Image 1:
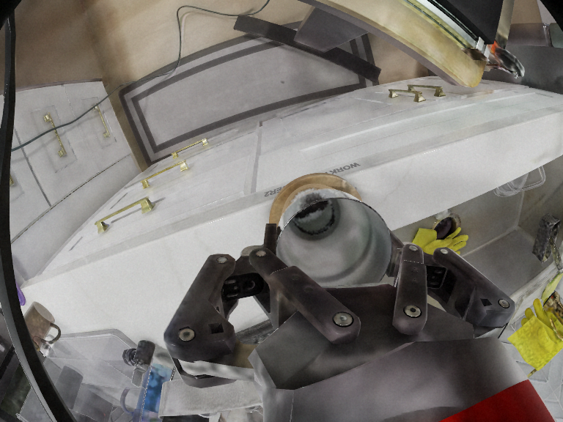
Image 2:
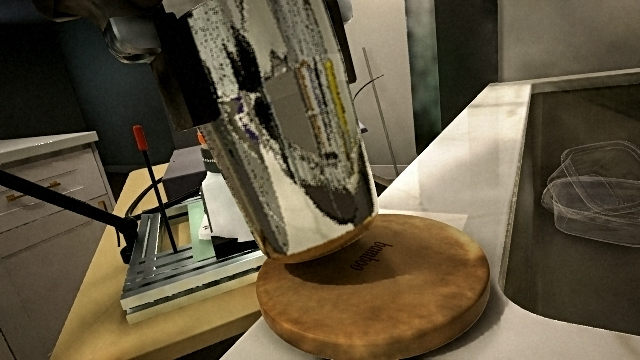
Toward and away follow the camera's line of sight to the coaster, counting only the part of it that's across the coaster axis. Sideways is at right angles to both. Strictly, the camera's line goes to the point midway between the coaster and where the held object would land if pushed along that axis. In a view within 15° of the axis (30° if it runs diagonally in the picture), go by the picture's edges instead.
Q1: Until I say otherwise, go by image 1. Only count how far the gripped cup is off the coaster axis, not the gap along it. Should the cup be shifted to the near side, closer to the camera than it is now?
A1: No
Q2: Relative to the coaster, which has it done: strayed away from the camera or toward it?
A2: toward
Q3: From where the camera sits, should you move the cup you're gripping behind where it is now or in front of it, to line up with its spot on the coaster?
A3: Behind
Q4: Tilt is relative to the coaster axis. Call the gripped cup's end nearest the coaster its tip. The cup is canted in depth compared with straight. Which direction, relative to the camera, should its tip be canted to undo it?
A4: Toward the camera
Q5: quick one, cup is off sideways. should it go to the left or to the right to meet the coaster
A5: to the right
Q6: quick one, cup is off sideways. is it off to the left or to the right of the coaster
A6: to the left
